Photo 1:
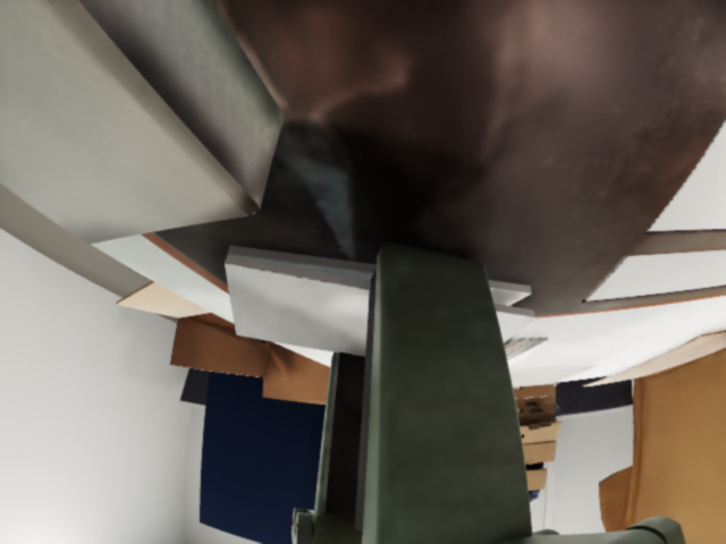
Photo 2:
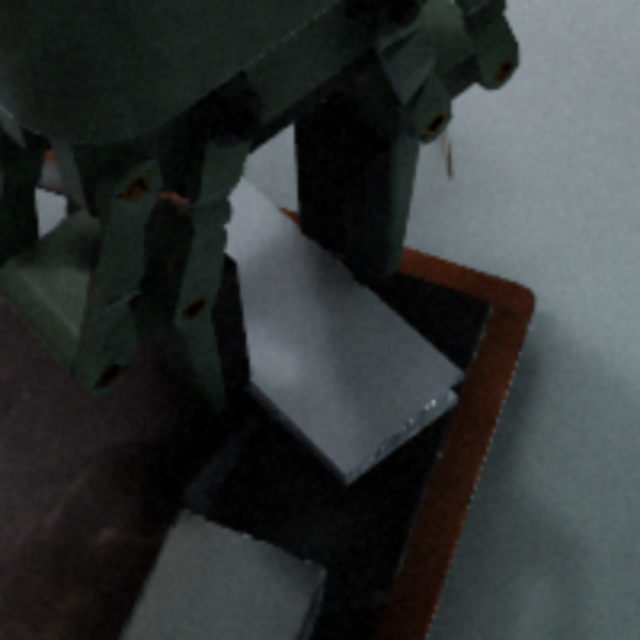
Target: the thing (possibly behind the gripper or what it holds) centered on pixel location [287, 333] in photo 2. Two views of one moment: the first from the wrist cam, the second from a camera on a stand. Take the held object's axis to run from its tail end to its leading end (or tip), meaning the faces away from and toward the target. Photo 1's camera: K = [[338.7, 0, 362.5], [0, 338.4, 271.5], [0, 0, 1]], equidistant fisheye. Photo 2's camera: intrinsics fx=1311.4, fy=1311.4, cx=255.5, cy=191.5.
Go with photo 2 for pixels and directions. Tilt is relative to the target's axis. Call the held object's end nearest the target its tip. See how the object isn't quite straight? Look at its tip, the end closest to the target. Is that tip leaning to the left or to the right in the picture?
Right

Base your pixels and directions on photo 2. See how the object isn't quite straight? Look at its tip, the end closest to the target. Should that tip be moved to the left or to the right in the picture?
Left

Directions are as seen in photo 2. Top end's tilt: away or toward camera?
toward

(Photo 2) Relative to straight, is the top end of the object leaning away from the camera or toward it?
It leans 11.7 degrees toward the camera.

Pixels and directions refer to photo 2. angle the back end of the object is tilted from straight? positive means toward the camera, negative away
+11.7°
